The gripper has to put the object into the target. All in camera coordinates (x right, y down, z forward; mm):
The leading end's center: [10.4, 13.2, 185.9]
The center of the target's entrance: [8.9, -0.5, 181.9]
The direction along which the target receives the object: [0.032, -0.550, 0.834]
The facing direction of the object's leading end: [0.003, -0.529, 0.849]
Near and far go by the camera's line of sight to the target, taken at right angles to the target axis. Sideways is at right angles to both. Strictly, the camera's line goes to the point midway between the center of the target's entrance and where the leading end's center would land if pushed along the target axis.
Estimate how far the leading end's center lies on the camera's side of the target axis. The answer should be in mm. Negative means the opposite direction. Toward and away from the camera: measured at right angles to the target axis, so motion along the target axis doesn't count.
-13.7
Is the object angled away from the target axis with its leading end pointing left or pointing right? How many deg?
Left, 2 deg
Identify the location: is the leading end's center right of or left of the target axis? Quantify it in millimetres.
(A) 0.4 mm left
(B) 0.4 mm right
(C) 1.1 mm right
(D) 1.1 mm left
C
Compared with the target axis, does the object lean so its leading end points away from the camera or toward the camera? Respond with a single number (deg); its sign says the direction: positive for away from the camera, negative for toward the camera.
1
